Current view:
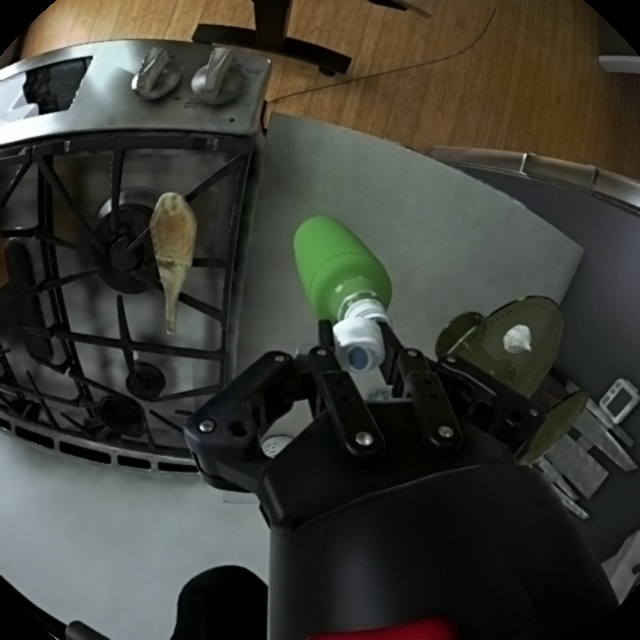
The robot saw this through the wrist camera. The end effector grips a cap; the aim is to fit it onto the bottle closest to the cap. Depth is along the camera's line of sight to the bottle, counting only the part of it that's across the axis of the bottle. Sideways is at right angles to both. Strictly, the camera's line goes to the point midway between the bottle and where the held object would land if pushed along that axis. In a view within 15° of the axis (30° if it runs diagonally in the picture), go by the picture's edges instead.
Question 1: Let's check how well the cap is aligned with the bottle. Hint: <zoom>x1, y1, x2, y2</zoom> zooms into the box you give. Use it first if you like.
<zoom>270, 250, 430, 410</zoom>
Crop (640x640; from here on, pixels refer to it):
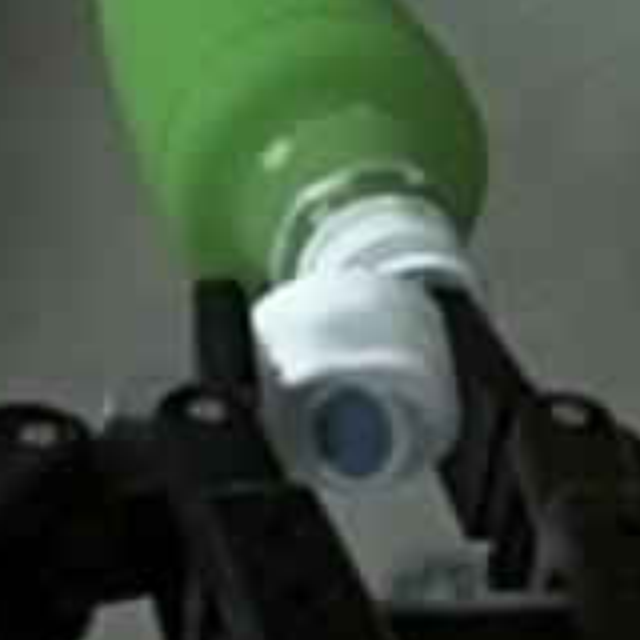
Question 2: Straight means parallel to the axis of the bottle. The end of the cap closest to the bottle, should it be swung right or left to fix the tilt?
It should be swung left.
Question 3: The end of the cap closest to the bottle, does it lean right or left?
It leans right.
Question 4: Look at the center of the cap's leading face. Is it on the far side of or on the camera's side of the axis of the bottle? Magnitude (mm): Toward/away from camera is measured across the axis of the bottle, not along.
11.3 mm to the camera's side
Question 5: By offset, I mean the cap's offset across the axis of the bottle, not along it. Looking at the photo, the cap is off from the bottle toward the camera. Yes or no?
Yes
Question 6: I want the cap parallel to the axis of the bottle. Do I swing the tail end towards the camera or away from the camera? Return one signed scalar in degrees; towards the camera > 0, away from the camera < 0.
+7
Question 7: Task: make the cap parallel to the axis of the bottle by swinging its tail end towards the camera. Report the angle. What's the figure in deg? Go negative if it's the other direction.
+7
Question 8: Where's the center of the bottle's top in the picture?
[416, 337]
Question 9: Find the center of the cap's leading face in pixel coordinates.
[340, 343]
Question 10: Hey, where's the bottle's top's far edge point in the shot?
[443, 392]
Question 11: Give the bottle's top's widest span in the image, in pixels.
167
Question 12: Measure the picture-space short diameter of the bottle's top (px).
127
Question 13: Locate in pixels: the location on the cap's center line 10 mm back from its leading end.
[348, 396]
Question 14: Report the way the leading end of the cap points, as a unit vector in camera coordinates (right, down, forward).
[-0.03, -0.69, 0.72]
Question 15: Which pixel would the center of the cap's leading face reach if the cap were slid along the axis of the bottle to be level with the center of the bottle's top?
[328, 317]
